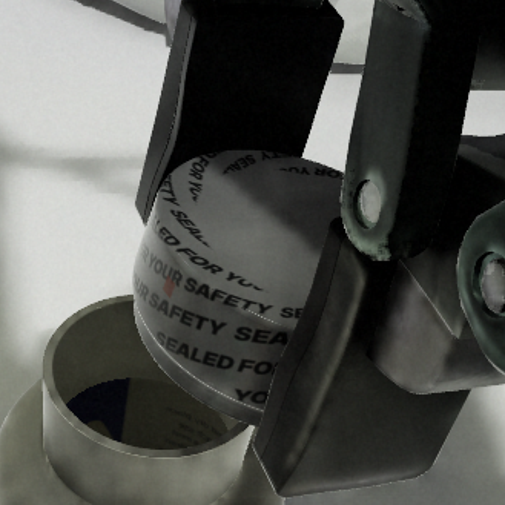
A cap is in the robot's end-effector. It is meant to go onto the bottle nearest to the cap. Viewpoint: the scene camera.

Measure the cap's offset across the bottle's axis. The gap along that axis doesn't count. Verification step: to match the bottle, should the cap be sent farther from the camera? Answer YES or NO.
YES
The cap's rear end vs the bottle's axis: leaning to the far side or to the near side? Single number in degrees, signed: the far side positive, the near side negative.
3.9
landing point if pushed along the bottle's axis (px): x=248, y=405
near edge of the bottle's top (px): x=133, y=453
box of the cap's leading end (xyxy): [132, 248, 394, 437]
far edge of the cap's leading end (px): x=273, y=256
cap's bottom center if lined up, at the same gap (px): x=165, y=297
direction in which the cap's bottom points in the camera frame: [-0.23, 0.81, 0.54]
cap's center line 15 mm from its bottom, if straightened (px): x=284, y=250
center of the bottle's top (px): x=154, y=368
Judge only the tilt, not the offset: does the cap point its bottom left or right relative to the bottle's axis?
left
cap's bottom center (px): x=264, y=334
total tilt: 8.5 degrees
